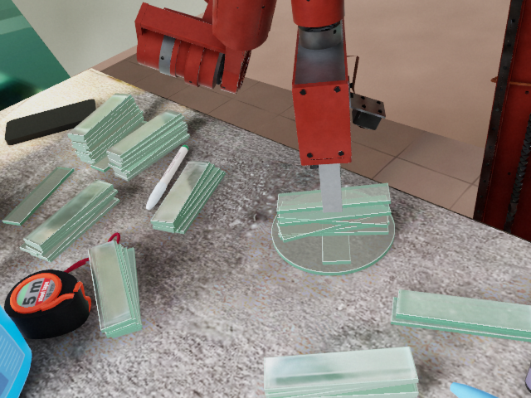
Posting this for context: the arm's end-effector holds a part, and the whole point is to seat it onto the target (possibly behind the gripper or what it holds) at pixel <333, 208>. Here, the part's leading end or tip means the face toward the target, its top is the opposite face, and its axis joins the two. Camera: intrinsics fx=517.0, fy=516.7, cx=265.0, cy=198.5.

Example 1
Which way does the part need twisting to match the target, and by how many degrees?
Counterclockwise, 6°

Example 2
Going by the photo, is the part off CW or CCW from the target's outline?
It's off 6° CW.

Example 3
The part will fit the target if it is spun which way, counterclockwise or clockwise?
counterclockwise

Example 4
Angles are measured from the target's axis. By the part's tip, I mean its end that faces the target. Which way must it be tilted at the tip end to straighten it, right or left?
left
